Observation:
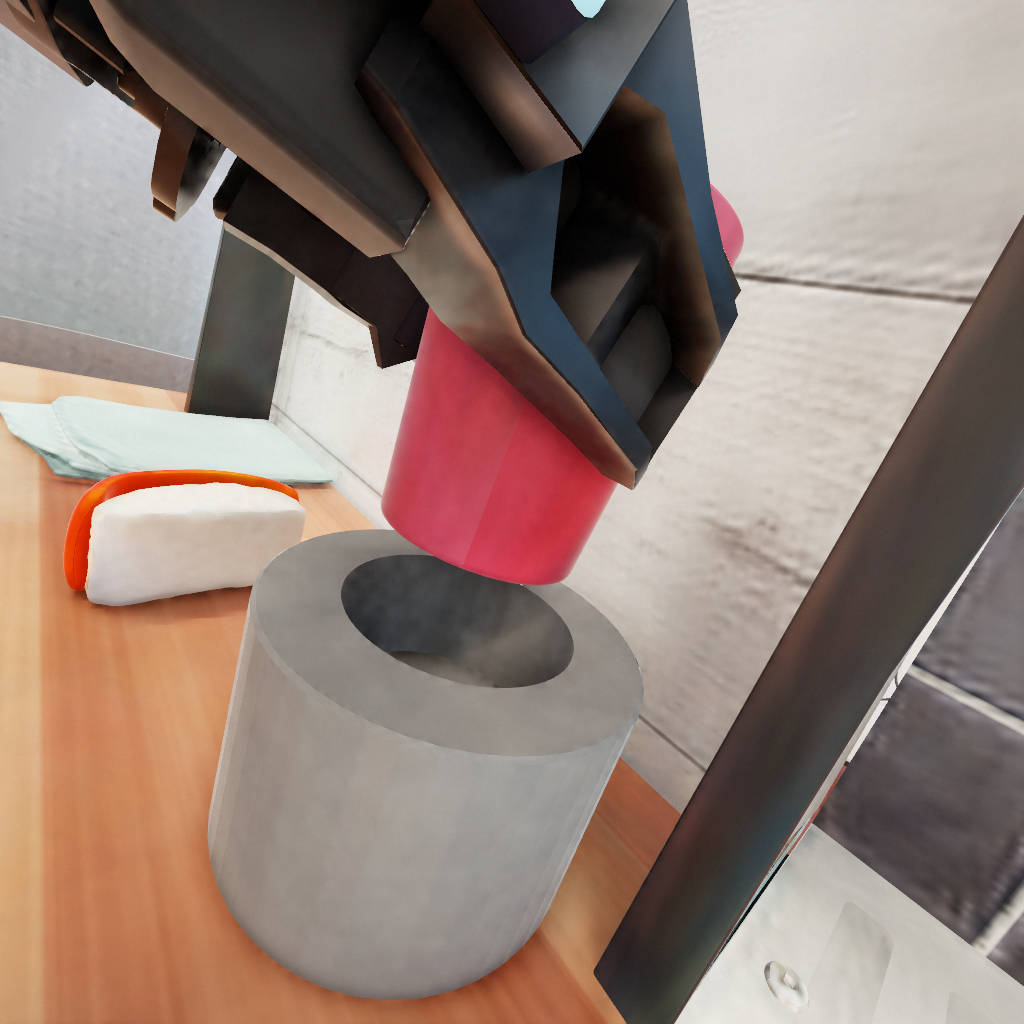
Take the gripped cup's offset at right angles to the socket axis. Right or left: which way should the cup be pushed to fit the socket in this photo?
It should be pushed to the right.

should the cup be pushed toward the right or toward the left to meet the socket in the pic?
toward the right

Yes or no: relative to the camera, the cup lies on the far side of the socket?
Yes

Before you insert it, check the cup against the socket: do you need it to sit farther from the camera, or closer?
Closer

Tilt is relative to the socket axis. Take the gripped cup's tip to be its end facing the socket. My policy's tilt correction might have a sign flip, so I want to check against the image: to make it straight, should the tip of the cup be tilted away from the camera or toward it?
The tip should be tilted away from the camera.

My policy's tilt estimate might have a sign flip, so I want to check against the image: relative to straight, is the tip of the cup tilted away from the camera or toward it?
The tip is tilted toward the camera.

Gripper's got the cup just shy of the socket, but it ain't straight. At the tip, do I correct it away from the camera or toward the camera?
Away

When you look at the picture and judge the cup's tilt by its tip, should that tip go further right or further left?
The tip should go further right.

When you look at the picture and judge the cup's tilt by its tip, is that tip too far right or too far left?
The tip is too far left.

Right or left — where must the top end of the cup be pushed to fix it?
It must be pushed to the left.
